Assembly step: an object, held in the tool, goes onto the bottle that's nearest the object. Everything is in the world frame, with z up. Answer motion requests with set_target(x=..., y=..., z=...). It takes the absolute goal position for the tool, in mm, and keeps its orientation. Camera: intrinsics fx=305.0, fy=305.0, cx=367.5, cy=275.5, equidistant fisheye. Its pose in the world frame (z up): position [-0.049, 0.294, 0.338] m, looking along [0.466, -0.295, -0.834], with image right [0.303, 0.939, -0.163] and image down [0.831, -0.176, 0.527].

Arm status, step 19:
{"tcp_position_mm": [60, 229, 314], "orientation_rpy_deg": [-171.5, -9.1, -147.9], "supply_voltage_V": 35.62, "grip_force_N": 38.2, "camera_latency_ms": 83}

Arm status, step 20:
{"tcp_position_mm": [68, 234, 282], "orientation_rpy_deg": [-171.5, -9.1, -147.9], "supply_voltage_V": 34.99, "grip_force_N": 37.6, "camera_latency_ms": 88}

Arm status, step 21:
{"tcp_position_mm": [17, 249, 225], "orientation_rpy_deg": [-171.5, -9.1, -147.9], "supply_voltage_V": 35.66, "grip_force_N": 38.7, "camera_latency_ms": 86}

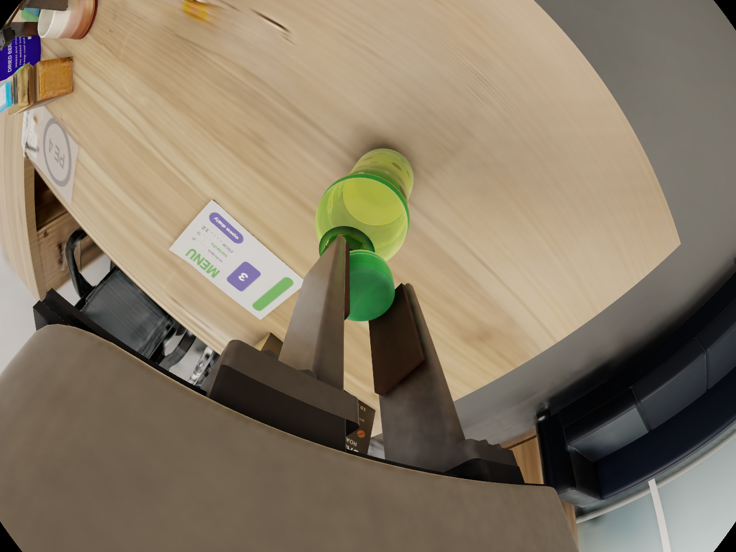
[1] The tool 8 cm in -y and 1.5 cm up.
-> set_target(x=17, y=169, z=240)
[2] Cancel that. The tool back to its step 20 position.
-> set_target(x=68, y=234, z=282)
